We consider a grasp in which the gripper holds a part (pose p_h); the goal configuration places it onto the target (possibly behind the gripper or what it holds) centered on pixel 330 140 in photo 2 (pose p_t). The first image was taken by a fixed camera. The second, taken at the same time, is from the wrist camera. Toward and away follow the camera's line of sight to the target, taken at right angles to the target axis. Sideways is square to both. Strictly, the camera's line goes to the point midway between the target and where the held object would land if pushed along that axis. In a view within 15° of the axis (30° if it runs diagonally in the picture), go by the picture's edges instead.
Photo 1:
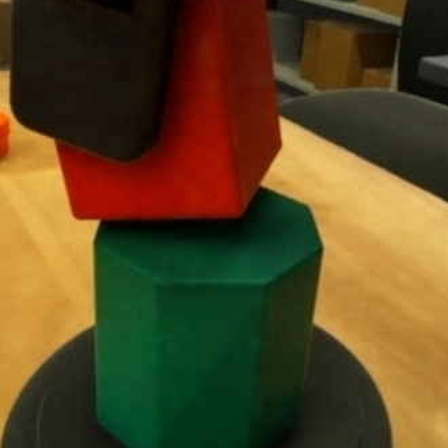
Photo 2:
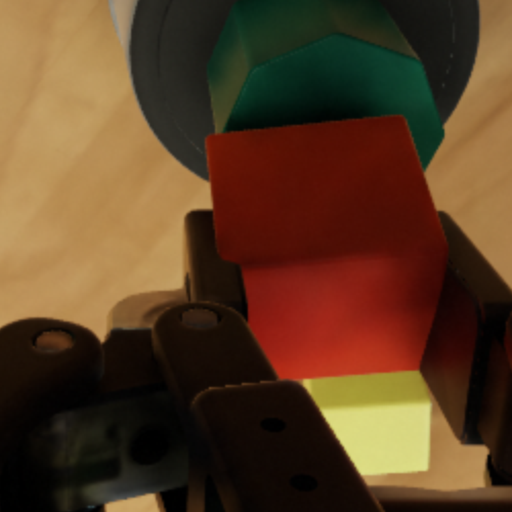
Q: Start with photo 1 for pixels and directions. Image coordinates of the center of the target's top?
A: (213, 220)

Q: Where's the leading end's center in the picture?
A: (189, 182)

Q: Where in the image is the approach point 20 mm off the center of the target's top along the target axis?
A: (219, 110)

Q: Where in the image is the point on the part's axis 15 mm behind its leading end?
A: (176, 101)

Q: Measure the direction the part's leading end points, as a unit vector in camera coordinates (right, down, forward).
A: [0.09, 0.94, 0.33]

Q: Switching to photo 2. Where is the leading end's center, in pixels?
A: (304, 185)

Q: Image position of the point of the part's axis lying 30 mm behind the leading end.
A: (329, 310)

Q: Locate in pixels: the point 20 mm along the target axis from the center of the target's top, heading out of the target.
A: (351, 194)

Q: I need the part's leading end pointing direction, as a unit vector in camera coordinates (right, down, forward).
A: [0.02, -0.66, 0.75]

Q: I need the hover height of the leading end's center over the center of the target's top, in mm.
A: 4 mm

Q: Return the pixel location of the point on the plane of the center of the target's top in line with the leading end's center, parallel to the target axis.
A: (301, 174)

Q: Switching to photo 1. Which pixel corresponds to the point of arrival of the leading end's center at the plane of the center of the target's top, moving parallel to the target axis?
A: (189, 202)

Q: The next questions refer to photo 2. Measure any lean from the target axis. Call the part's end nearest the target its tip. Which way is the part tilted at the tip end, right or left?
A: Right

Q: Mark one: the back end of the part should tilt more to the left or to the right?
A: right

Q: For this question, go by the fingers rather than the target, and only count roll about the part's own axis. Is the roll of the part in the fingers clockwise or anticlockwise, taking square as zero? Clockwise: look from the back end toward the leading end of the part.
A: anticlockwise

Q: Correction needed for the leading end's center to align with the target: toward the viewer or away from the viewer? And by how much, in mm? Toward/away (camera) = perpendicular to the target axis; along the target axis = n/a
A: toward, 5 mm

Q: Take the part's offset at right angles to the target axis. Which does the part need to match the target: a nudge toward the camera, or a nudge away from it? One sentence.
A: It needs a nudge toward the camera.

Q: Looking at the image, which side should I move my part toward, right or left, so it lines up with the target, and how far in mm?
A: Right, 7 mm

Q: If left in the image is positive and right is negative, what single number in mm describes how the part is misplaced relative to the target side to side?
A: +7 mm

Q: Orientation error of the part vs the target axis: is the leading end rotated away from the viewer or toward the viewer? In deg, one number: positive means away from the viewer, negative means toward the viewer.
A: -12

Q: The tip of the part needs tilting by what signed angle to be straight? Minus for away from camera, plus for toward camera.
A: -12°
